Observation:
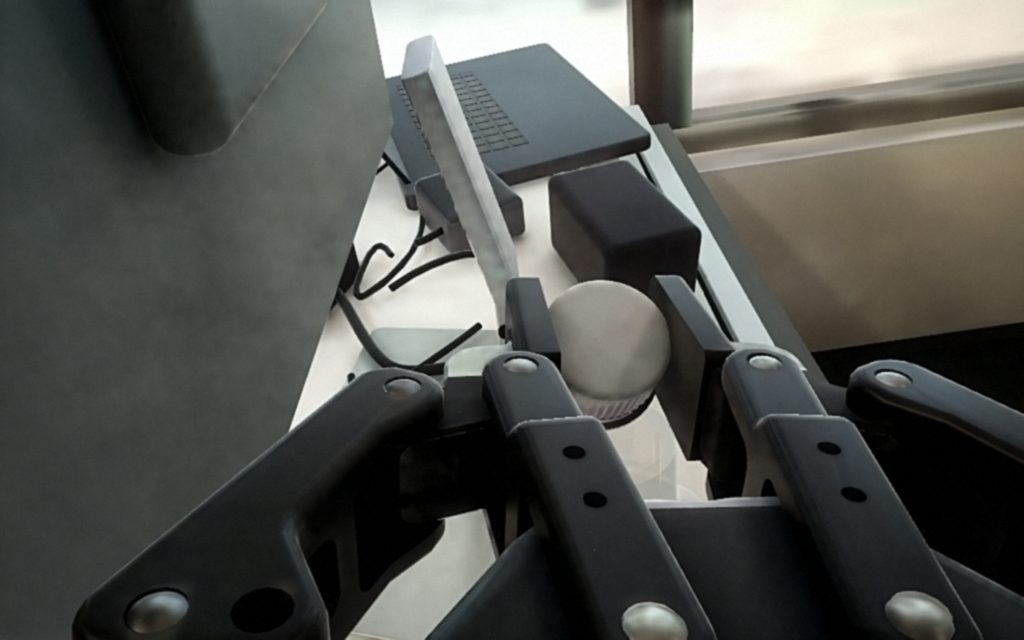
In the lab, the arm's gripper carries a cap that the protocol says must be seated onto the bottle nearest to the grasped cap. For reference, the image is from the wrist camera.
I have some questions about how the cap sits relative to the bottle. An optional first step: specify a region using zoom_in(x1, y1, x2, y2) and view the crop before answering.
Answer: zoom_in(480, 200, 760, 480)
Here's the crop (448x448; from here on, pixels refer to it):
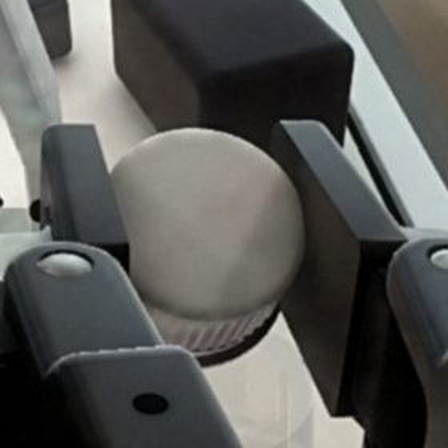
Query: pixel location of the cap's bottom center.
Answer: (180, 270)
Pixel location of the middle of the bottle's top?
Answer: (212, 389)
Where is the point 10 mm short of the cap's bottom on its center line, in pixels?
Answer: (194, 239)
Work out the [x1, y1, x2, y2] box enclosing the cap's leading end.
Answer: [76, 176, 284, 371]
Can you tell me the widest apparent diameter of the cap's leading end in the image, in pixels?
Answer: 211 px
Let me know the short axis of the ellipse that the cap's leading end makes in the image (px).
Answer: 190 px
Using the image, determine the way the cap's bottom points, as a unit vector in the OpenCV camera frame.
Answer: [-0.08, 0.44, 0.90]
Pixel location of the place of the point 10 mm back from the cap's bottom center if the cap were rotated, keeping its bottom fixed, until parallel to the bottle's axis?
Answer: (176, 208)
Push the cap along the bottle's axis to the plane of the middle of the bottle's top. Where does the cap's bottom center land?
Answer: (188, 372)
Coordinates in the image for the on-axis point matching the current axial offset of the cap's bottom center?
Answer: (206, 286)
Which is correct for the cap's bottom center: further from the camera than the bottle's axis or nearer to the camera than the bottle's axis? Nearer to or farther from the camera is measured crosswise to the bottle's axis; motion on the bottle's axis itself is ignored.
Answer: Further
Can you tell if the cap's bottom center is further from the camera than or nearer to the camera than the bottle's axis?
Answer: Further
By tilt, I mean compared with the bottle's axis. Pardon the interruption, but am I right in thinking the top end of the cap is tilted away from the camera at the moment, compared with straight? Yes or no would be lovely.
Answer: No
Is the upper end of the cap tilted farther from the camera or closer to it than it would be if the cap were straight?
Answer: closer
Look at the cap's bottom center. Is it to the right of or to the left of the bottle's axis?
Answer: Left
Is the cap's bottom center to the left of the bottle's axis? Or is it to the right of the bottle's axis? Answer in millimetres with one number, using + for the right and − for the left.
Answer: -3
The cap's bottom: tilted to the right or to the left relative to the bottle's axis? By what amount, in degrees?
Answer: Left, 12 degrees
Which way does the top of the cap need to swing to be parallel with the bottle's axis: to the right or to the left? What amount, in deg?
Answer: Left, 12 degrees
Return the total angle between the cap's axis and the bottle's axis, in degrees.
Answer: 31 degrees
